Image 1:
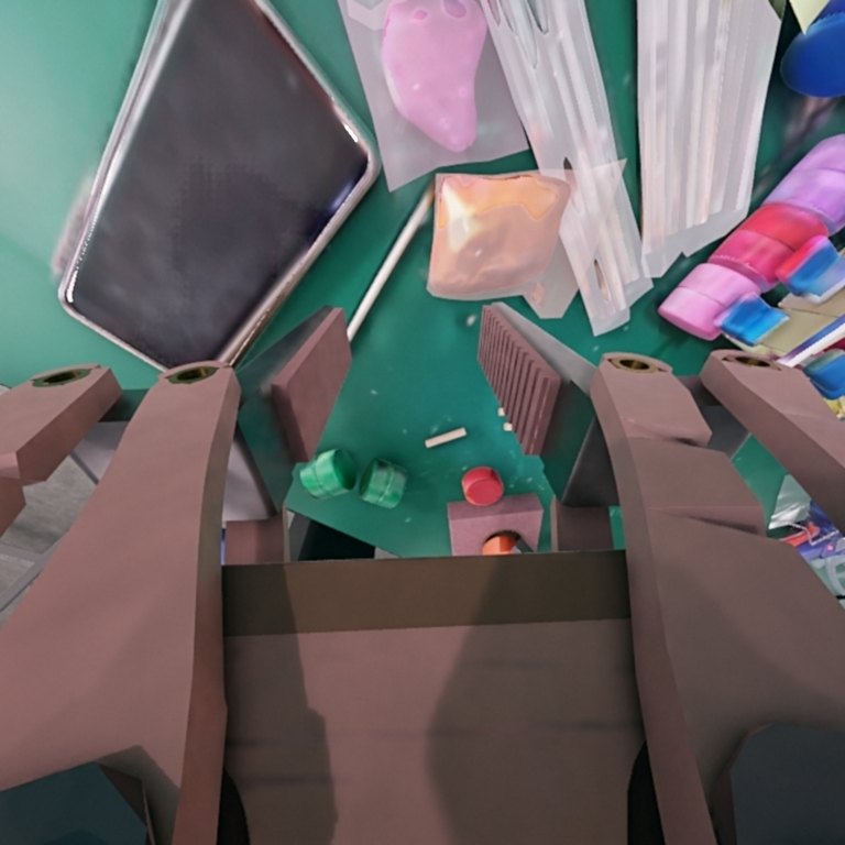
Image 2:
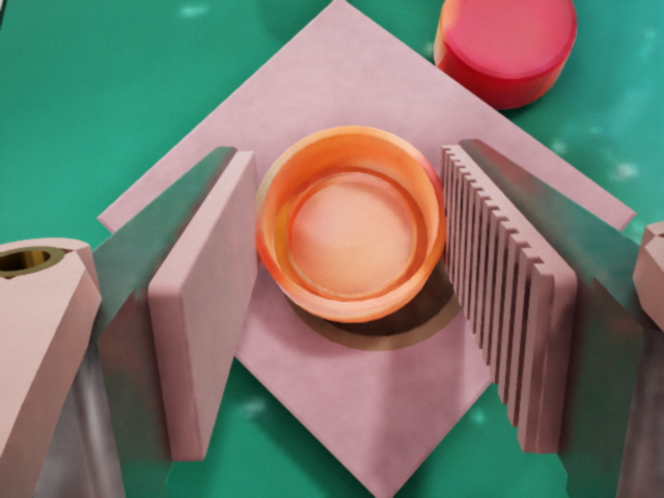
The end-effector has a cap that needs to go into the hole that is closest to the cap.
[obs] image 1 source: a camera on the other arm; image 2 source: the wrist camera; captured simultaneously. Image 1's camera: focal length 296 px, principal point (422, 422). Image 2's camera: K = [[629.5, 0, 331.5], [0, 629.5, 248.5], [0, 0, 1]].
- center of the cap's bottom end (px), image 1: (499, 547)
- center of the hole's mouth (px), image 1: (503, 541)
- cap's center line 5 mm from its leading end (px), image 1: (501, 551)
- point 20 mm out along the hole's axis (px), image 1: (509, 563)
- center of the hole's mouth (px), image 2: (376, 248)
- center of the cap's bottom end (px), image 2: (350, 239)
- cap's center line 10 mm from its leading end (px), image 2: (352, 221)
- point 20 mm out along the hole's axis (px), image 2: (375, 209)
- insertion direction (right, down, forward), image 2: [0.07, 0.32, 0.95]
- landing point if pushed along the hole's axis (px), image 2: (351, 244)
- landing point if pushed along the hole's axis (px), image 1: (498, 544)
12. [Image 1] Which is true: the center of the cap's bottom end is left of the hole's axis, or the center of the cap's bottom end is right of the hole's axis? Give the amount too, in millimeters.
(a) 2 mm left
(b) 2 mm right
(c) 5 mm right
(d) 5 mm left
d
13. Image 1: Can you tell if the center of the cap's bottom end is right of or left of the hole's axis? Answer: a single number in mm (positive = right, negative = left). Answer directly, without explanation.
-5
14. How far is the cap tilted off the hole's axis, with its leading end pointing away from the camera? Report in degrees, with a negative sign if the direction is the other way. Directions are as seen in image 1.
1
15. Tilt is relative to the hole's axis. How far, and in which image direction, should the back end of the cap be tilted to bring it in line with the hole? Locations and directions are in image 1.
4° to the left
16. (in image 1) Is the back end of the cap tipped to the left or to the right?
right
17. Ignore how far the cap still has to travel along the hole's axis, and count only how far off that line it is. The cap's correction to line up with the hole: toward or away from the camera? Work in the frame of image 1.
Toward
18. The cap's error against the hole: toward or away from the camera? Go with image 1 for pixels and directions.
Away
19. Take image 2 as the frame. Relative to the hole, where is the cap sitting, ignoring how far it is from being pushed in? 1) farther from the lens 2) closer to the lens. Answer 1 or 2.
1
